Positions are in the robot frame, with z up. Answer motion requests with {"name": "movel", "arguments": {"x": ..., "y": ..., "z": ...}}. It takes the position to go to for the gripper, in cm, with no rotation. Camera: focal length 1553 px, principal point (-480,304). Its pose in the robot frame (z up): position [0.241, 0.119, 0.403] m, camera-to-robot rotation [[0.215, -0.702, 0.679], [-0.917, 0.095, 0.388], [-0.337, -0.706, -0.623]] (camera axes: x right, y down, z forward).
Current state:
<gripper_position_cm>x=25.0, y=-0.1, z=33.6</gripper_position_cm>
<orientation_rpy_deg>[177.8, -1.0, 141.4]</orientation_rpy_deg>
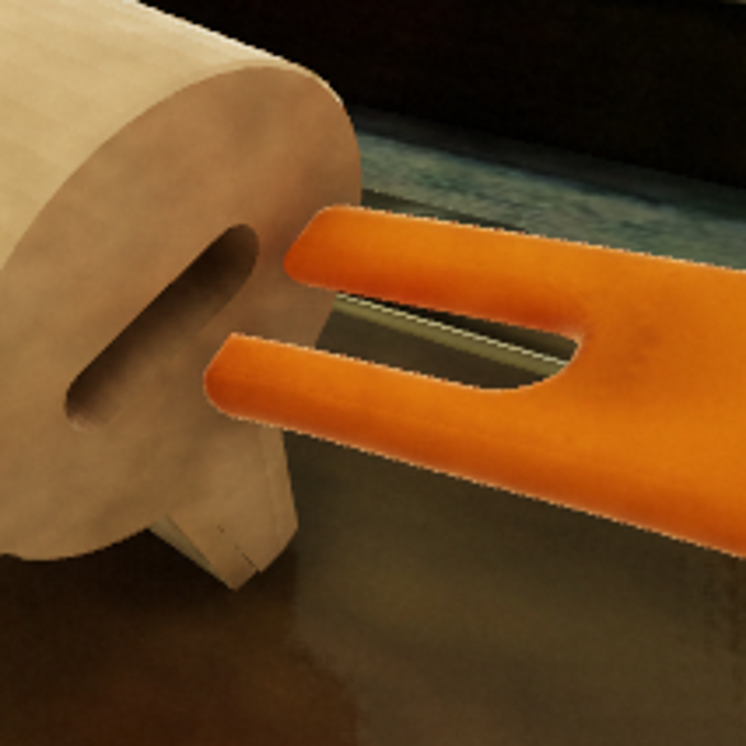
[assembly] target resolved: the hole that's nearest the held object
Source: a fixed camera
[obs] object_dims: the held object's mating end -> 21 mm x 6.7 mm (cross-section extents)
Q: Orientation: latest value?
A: [177.8, -1.0, 141.4]

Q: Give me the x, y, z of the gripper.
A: x=25.0, y=-0.1, z=33.6
